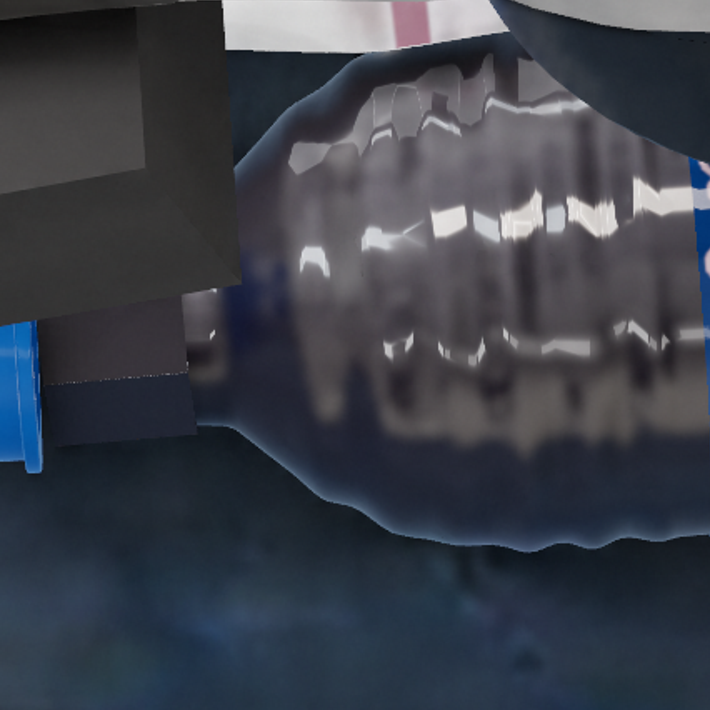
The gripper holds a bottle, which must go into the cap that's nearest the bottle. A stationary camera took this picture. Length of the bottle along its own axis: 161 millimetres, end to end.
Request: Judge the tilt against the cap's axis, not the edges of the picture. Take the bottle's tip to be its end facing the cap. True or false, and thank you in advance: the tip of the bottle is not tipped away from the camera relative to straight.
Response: False
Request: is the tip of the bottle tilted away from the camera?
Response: yes
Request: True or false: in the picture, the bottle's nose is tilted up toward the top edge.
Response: False
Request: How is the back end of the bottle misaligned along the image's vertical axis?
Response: Tilted up
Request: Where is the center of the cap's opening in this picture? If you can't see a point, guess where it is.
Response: (32, 315)
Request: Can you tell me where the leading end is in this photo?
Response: (46, 324)
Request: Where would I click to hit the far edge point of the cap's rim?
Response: (35, 315)
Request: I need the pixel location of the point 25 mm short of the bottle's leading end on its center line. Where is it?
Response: (286, 304)
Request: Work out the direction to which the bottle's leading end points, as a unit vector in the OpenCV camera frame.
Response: [-1.00, 0.09, 0.00]
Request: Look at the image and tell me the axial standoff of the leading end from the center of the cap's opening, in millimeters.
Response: 1 mm
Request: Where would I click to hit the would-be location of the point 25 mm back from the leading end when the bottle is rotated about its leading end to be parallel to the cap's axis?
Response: (287, 310)
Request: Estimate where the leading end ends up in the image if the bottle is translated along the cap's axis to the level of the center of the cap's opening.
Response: (33, 325)
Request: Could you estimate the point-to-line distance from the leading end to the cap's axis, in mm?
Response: 2 mm
